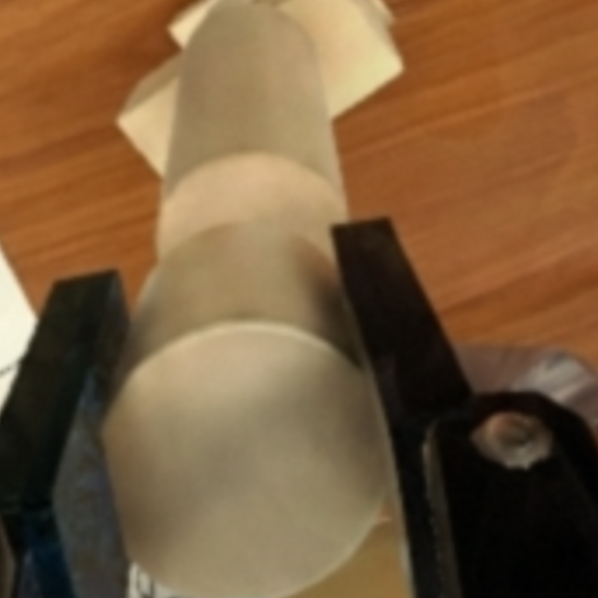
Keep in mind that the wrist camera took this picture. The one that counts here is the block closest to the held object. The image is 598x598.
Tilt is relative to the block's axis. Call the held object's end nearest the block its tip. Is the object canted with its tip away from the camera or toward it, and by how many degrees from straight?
Tip away from the camera, 10°
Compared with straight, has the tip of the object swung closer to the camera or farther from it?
farther
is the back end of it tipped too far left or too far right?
right
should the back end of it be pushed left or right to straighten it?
left
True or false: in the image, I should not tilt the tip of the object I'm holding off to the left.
True
